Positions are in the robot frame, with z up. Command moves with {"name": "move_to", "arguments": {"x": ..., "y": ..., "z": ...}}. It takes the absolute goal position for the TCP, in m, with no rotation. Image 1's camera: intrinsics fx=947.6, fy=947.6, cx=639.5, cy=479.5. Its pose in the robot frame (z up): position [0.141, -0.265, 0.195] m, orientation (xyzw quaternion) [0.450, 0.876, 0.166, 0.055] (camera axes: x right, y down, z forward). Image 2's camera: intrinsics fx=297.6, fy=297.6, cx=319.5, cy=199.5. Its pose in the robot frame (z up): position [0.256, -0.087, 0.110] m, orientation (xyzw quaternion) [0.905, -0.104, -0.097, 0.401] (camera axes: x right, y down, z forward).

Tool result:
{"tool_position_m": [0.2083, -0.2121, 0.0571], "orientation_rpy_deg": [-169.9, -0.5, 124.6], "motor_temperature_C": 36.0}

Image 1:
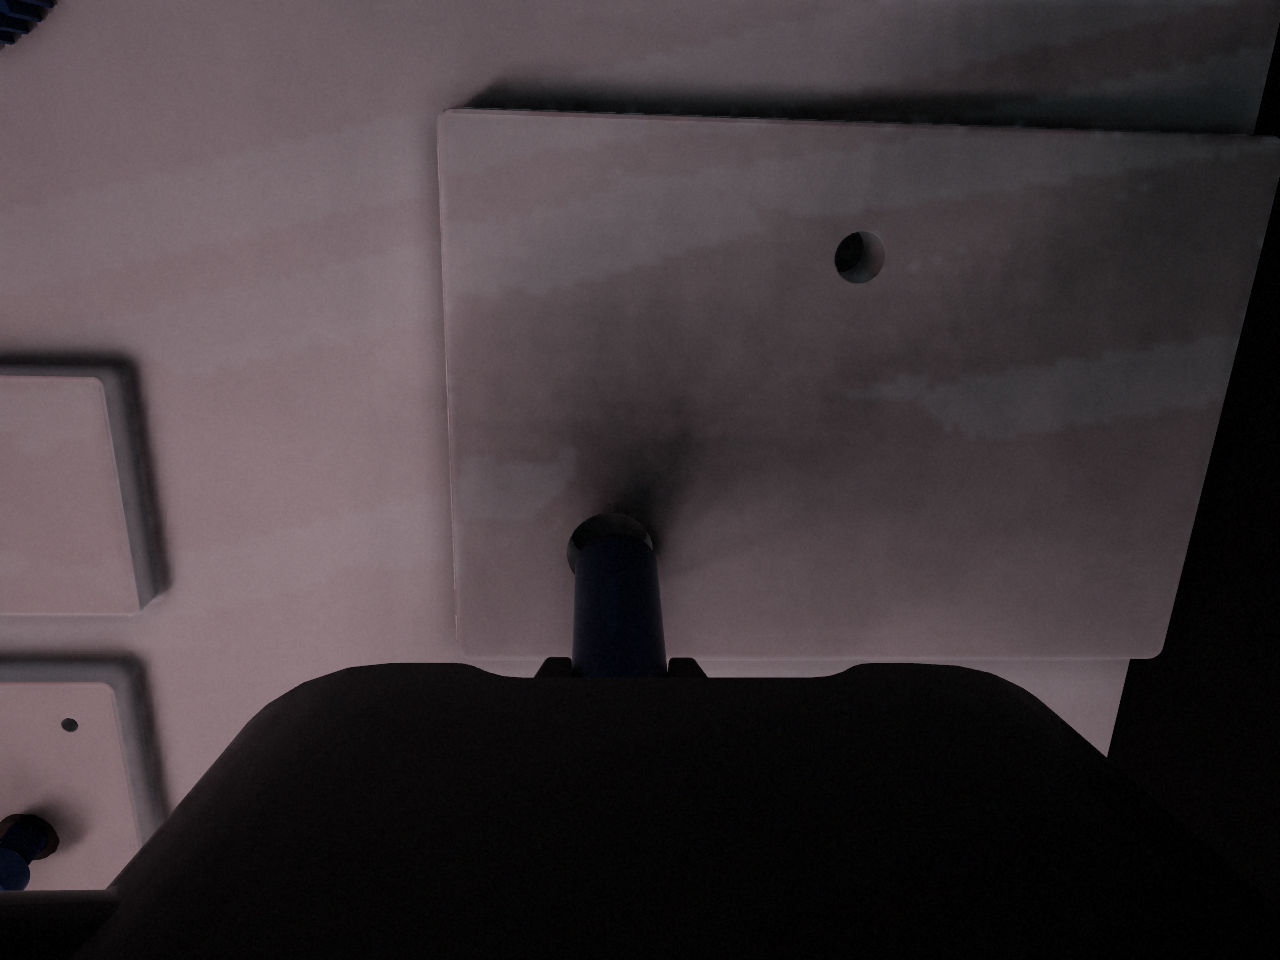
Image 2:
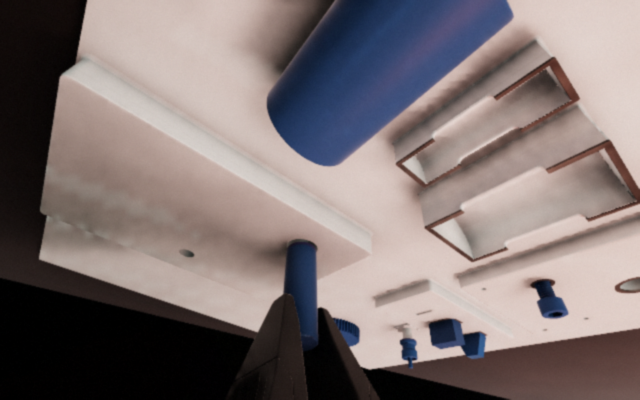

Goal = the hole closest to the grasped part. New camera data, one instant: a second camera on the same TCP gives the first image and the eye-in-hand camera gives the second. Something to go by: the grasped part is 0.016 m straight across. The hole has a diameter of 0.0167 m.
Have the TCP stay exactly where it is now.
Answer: {"name": "move_to", "arguments": {"x": 0.2083, "y": -0.2121, "z": 0.0571}}

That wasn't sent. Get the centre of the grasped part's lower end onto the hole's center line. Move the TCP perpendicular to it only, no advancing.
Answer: {"name": "move_to", "arguments": {"x": 0.2077, "y": -0.2139, "z": 0.0571}}
